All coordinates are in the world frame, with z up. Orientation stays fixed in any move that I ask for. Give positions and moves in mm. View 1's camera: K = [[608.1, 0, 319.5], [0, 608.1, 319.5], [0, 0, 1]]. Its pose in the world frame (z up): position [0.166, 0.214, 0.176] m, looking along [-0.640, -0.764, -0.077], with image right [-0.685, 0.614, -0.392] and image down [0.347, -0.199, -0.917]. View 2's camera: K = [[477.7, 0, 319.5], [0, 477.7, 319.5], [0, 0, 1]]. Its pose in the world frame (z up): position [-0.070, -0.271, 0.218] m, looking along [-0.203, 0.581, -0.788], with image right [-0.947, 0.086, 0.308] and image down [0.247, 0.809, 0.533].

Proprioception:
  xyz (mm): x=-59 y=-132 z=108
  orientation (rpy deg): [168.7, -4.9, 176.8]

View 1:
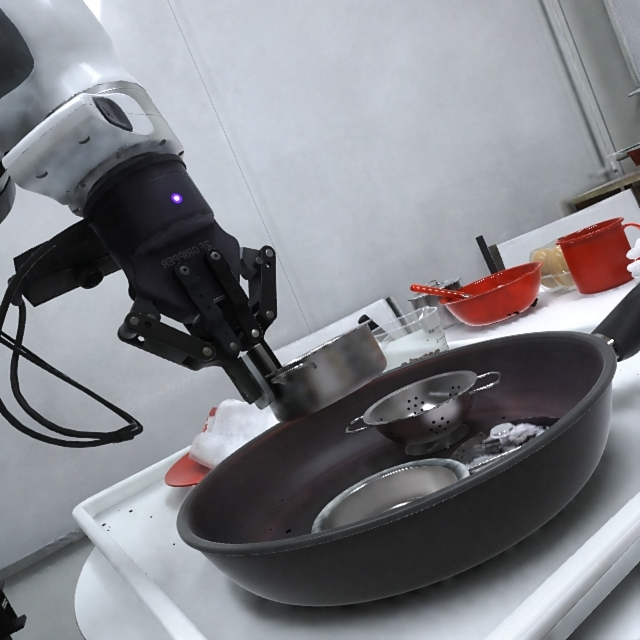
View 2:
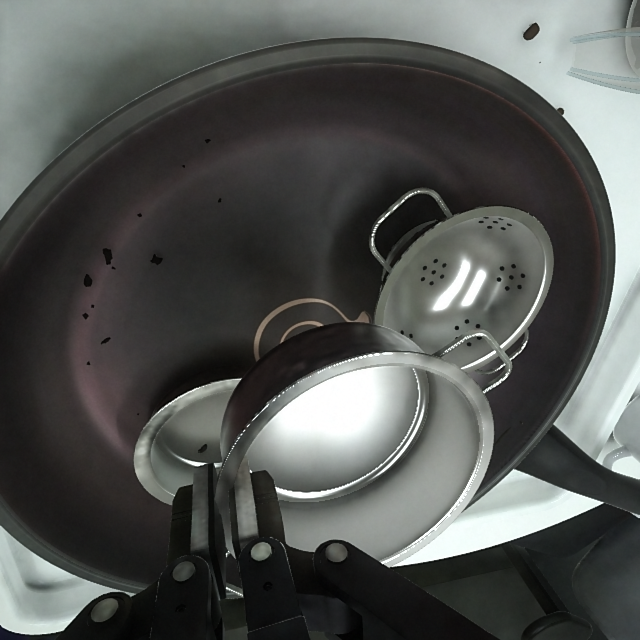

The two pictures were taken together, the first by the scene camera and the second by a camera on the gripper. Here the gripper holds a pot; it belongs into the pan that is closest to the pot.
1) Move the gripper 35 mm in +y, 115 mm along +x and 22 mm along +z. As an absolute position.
x=56 y=-97 z=130
